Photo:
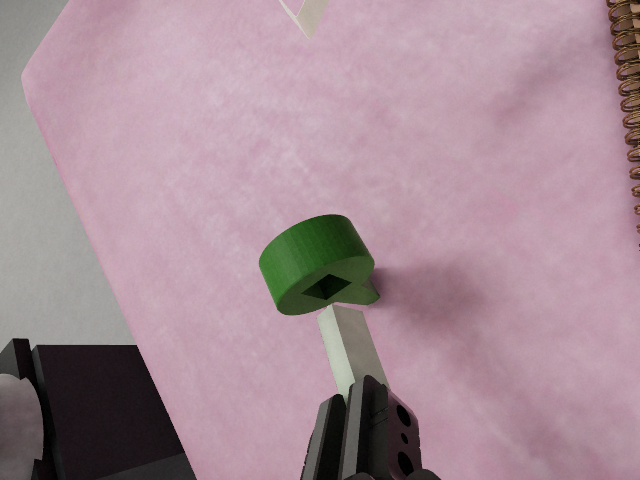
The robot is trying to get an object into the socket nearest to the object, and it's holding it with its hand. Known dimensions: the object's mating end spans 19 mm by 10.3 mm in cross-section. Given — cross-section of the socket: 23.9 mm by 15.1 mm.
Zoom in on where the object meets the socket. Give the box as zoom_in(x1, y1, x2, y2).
zoom_in(250, 240, 420, 410)
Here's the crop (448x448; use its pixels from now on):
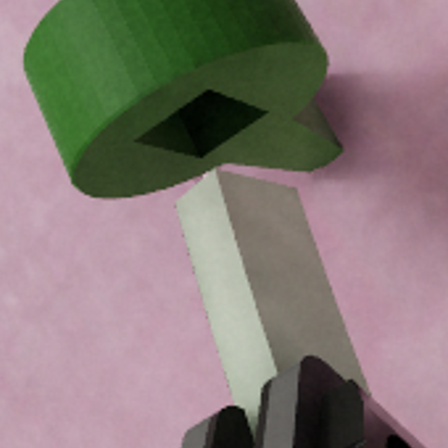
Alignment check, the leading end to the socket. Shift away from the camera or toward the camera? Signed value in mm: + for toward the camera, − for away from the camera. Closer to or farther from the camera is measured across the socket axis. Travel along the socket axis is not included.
1
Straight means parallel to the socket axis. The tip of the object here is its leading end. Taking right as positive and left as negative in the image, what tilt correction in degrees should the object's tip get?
-6°
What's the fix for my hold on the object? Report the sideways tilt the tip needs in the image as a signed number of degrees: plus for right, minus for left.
-6°
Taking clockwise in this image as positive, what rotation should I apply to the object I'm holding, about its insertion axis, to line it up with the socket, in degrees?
+14°
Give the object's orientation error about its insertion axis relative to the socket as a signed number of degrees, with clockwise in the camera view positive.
-14°
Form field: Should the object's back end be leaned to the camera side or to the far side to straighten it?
The back end should be leaned 12° to the far side.
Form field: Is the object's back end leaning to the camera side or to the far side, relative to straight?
The back end leans 12° to the camera side.
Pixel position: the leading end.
(236, 195)
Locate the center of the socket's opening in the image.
(204, 126)
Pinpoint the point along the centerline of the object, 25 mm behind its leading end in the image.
(290, 341)
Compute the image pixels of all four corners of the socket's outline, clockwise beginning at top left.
(132, 141), (208, 88), (269, 112), (201, 158)
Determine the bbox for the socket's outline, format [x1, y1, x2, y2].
[132, 88, 269, 158]
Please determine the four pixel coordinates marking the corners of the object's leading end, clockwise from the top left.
(174, 203), (214, 168), (296, 187), (257, 219)
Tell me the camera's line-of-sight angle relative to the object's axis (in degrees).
62°
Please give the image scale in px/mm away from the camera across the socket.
2.1
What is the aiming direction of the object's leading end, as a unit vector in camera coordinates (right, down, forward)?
[-0.28, -0.72, 0.63]
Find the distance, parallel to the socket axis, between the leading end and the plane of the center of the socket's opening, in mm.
13 mm
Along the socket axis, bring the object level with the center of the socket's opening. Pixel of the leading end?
(202, 128)
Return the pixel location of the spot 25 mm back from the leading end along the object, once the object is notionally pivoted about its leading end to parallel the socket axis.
(311, 341)
